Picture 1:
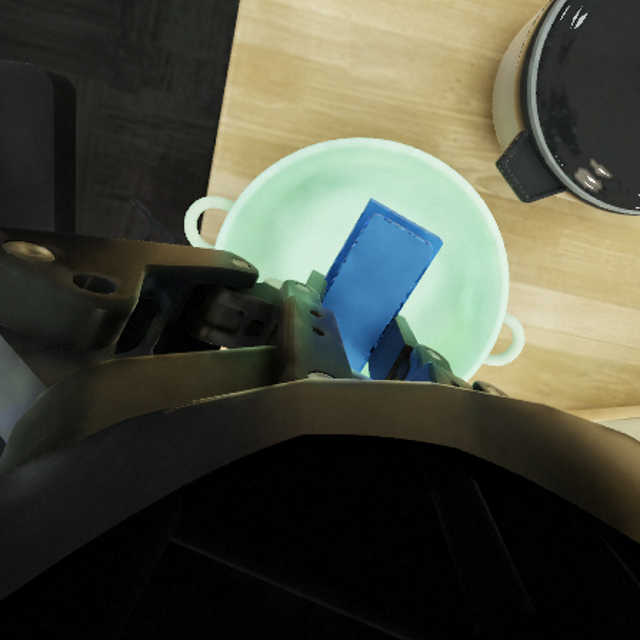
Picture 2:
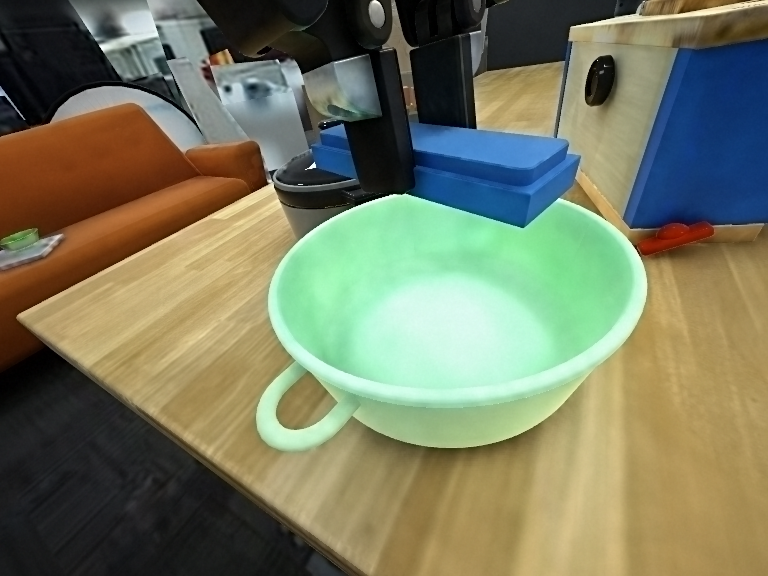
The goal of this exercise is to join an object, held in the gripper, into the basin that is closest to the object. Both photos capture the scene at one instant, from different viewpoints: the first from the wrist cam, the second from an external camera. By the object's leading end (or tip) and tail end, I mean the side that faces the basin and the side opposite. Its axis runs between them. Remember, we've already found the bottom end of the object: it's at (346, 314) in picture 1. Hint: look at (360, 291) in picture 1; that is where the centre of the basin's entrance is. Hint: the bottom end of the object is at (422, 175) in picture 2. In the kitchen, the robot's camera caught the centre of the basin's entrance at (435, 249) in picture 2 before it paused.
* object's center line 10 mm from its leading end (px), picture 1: (344, 325)
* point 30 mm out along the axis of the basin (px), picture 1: (360, 313)
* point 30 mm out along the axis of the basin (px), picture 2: (431, 185)
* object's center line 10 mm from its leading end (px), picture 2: (421, 147)
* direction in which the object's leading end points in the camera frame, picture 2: [0.11, 0.76, 0.64]
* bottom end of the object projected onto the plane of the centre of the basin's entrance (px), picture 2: (428, 256)
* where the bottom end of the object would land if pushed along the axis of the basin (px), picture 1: (349, 287)
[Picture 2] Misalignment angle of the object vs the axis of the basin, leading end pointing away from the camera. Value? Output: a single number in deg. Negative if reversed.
+2
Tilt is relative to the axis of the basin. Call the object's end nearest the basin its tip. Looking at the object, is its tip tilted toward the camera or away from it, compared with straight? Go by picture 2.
away
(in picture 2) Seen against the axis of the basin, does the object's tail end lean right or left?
right
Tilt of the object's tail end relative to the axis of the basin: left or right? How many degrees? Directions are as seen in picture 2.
right, 3°
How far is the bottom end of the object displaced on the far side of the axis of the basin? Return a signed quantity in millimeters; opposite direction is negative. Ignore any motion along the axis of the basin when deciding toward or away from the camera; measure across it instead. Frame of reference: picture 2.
-5
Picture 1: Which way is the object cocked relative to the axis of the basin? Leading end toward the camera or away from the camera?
toward
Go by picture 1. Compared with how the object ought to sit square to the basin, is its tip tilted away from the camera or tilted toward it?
Toward it
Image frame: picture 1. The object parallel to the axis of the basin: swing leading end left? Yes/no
yes
